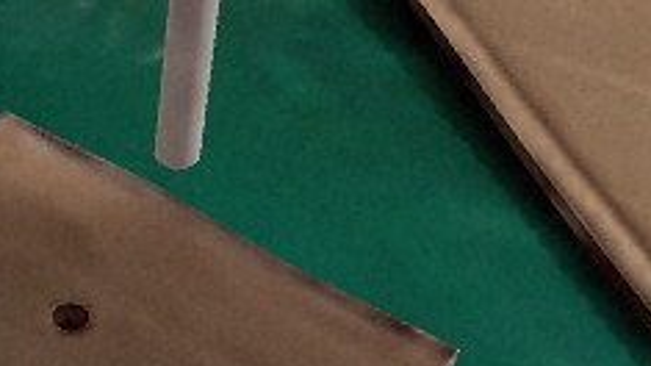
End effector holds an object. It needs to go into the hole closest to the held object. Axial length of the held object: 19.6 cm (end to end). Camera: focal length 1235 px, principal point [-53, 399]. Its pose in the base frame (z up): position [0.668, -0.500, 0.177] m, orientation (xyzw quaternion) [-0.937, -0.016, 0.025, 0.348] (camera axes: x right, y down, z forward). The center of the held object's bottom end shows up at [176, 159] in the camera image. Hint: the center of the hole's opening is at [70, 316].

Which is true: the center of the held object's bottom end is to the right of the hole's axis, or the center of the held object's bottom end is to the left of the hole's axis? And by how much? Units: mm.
Right, 10.0 mm
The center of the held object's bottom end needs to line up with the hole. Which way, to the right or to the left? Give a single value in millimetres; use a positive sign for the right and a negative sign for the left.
-10.0
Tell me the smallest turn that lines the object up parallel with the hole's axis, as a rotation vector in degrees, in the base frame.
[0, 1, 0]
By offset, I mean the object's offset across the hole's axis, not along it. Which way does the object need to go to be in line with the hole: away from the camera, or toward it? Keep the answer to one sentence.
It needs to go toward the camera.
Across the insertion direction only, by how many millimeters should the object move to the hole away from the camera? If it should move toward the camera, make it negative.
-2.4 mm
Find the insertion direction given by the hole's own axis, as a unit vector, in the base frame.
[0.00, 0.00, -1.00]
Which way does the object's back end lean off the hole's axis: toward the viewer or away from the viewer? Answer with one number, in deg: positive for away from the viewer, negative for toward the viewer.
0.2
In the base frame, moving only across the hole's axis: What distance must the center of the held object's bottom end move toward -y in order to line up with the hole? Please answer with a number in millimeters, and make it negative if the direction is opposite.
1.3
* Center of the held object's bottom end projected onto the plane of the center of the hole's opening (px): [156, 309]
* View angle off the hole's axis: 44.7°
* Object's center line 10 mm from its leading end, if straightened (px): [187, 78]
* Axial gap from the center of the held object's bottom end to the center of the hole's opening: 22.3 mm
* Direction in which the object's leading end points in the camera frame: [0.05, 0.66, 0.75]
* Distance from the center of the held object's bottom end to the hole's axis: 10.3 mm
